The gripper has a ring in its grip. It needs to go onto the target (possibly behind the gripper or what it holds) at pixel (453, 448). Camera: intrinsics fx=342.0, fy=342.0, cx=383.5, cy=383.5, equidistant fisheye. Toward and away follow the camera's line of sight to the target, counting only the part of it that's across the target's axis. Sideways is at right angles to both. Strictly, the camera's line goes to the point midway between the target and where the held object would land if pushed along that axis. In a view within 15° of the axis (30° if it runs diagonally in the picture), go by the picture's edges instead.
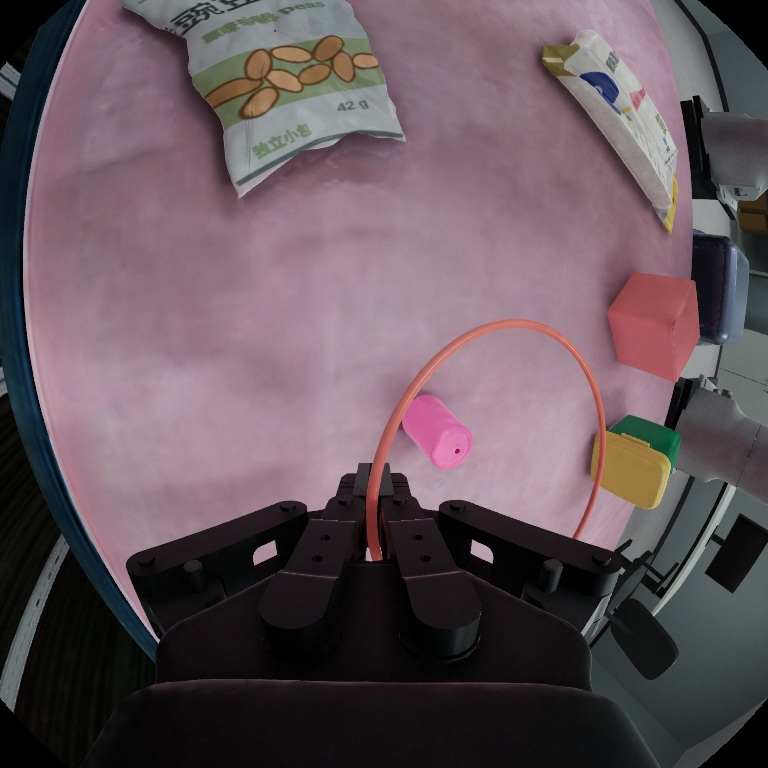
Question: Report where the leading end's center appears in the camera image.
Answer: (517, 483)
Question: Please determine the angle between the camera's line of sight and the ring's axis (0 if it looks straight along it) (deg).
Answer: 49
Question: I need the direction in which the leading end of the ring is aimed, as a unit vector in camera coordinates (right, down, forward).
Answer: [-0.39, -0.04, 0.92]
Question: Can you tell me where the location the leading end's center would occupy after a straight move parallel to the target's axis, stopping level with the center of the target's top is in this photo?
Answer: (461, 438)
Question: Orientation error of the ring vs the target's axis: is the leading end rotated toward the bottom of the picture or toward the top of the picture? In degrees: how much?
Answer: 13 degrees down
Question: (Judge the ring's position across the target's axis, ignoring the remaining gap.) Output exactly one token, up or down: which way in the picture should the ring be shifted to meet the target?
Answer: down
